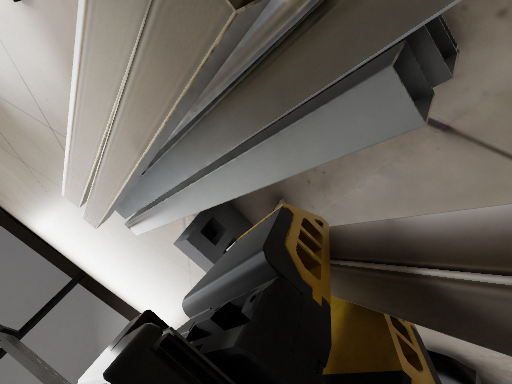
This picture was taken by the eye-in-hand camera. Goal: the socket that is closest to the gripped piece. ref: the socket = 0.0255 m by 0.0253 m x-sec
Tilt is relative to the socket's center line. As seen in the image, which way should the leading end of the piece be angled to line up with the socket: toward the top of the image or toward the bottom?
bottom

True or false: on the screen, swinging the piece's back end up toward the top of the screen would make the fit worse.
False

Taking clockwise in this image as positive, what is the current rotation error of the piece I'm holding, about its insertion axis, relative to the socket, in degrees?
+10°

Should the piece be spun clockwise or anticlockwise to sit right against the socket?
anticlockwise

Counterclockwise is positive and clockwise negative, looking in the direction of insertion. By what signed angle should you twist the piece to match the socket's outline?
+10°

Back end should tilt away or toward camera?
away

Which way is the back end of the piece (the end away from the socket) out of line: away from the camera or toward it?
Toward it

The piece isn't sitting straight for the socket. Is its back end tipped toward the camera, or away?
Toward
